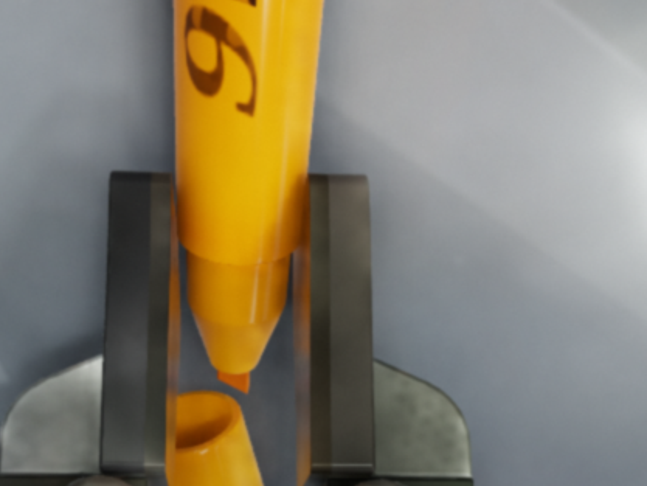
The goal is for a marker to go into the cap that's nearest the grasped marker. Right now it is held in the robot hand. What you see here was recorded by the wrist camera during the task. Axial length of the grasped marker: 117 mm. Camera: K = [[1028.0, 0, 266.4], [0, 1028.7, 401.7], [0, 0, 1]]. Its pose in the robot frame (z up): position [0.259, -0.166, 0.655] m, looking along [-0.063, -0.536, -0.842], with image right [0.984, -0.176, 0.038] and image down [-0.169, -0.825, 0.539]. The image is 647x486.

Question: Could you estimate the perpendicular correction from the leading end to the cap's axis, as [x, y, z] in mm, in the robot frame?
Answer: [-7.9, -0.1, 2.7]
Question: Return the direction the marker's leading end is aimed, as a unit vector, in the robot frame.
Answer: [-0.22, -0.97, -0.10]
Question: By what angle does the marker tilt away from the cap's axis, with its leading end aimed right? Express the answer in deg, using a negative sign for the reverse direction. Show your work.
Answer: Leading end at (236, 388)
50 mm back along its center line: (250, 58)
If it were straight, that would be at (159, 55)
The difference has a component of 86.1 px right
At about 8.22 px/mm, that's 86.1 / 8.22 = 10.5 mm
Its rear end leans asin(10.5 / 50) = 12° that way, so its leading end points left
Answer: -12
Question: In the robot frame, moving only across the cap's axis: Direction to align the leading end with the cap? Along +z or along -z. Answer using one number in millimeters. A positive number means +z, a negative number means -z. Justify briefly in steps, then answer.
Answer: Move right ≈ -8.2 mm, along [0.99, 0.00, -0.14]
Move farther from the camera ≈ -1.6 mm, along [-0.14, 0.03, -0.99]
z: -8.2 × -0.14 + -1.6 × -0.99 = 2.7 mm
Answer: +2.7
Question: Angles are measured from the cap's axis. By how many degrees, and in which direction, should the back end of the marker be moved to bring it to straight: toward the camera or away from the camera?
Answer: 6°, away from the camera
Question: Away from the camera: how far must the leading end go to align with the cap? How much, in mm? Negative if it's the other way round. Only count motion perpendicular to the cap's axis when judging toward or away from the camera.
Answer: -1.6
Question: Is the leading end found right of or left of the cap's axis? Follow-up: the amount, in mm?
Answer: right, 8.2 mm
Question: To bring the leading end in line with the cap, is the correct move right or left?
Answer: left
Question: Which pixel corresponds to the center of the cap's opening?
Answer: (188, 420)
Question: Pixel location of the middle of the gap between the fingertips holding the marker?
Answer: (239, 207)
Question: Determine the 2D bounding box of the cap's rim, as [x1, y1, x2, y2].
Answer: [144, 394, 233, 449]
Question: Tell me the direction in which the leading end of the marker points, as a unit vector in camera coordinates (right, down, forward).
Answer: [-0.05, 0.78, 0.62]
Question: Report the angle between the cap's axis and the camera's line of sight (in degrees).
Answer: 56 degrees
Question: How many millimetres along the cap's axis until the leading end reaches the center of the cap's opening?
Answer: 2.4 mm
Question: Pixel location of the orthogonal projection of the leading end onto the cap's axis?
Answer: (185, 407)
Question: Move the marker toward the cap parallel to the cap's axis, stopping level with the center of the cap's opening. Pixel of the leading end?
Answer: (239, 401)
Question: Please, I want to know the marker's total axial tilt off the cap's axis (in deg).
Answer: 14 degrees
